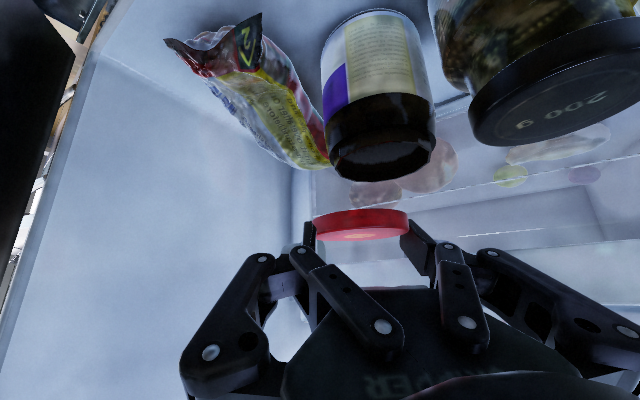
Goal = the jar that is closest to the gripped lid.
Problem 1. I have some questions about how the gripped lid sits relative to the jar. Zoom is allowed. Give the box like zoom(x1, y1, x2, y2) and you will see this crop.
zoom(220, 70, 480, 330)
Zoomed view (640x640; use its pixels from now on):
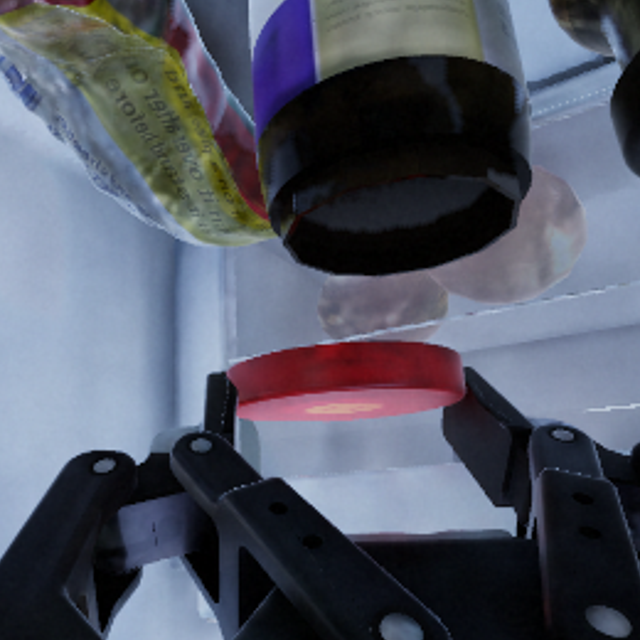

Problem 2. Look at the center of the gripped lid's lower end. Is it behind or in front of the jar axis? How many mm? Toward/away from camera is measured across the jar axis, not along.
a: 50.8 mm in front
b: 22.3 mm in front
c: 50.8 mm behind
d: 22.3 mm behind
d
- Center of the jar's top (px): [397, 235]
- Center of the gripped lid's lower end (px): [339, 369]
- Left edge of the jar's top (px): [283, 249]
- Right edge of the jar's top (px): [520, 219]
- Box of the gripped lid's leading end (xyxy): [224, 339, 460, 389]
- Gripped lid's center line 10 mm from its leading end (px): [343, 404]
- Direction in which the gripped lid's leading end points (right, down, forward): [-0.04, -0.96, 0.28]
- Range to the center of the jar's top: 15.2 cm
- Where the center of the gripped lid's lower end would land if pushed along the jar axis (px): [331, 274]
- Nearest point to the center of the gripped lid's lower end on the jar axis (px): [410, 343]
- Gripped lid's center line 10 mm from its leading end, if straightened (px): [342, 404]
